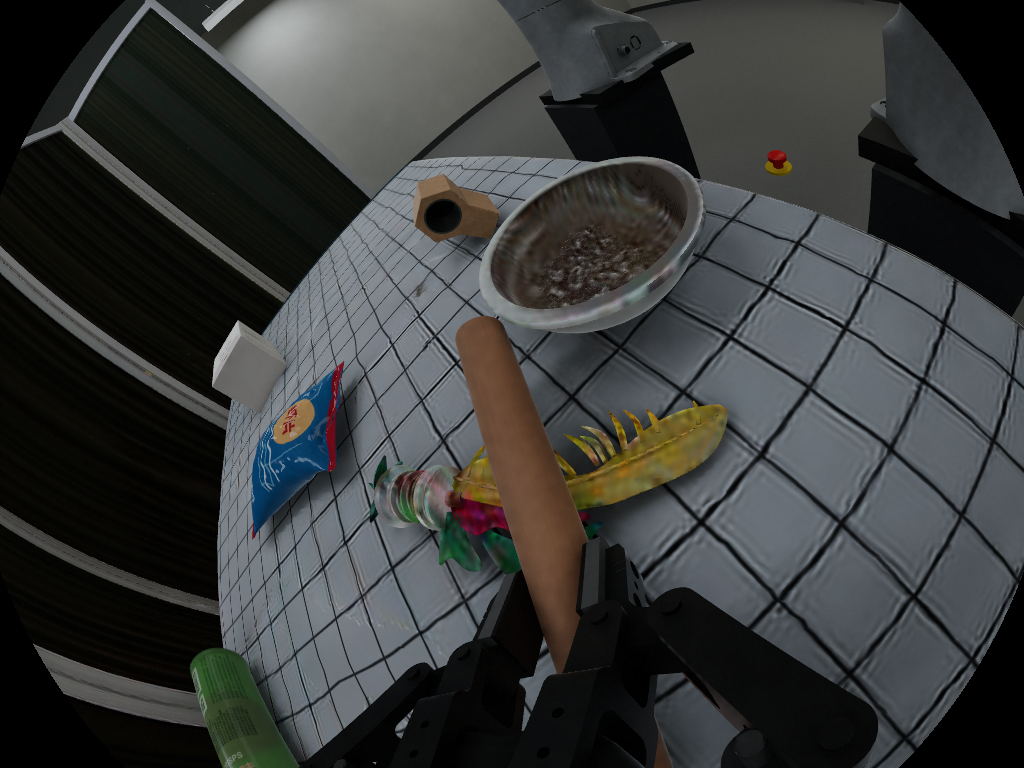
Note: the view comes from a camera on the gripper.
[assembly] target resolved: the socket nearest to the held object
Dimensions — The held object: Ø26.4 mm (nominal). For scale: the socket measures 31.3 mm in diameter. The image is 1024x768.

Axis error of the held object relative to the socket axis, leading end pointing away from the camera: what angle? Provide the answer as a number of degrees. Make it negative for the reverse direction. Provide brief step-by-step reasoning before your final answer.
If it were straight, the held object would be seen about 39° from end-on
It's seen about 46° from end-on
Its back end leans 46 - 39 = 7° away from the camera, so its leading end points towards the camera
Answer: -7
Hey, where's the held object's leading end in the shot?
(479, 334)
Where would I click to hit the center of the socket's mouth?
(442, 216)
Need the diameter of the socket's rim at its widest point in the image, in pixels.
35
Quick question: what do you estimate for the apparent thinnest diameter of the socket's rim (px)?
31
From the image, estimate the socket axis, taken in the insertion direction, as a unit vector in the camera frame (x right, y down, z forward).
[-0.26, -0.70, 0.67]
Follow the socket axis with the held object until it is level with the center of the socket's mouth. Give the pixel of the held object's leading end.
(442, 217)
